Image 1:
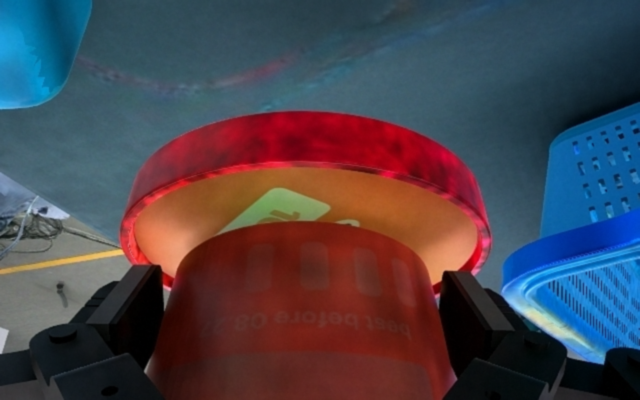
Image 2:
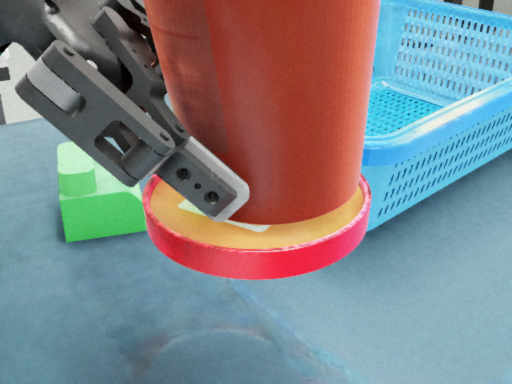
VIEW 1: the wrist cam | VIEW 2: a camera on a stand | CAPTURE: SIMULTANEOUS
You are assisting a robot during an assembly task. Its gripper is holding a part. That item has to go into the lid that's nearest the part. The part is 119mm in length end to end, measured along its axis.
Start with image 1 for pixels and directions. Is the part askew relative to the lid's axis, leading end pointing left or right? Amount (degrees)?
0.7° left

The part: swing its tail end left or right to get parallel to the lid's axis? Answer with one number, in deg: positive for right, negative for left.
-0.7

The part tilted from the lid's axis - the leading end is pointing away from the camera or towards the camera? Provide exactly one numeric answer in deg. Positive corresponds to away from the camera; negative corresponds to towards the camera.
3.6

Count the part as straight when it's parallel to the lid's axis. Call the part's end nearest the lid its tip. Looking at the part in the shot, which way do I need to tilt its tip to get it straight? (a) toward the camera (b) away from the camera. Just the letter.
a

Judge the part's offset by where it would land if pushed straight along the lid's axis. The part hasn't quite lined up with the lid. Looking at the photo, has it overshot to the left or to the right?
It has overshot to the left.

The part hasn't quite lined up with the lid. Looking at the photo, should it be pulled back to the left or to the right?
It should be pulled back to the right.

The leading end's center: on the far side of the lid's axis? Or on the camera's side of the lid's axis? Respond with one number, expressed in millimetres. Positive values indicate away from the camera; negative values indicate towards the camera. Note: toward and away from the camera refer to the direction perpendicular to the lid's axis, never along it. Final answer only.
9.9

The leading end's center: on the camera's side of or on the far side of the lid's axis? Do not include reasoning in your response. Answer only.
Far side
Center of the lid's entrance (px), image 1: [306, 263]
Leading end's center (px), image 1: [303, 284]
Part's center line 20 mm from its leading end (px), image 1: [302, 342]
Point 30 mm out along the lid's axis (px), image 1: [304, 357]
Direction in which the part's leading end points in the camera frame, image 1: [-0.01, -0.83, 0.56]
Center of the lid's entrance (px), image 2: [256, 189]
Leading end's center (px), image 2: [276, 183]
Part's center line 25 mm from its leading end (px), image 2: [273, 138]
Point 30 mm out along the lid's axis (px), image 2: [255, 135]
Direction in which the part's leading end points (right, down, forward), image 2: [0.08, 0.88, 0.47]
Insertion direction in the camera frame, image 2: [0.01, 0.87, 0.48]
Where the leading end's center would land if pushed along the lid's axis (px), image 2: [276, 189]
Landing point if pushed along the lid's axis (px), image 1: [303, 275]

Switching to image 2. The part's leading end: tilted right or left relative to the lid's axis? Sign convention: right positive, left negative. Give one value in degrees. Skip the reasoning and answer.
3.6
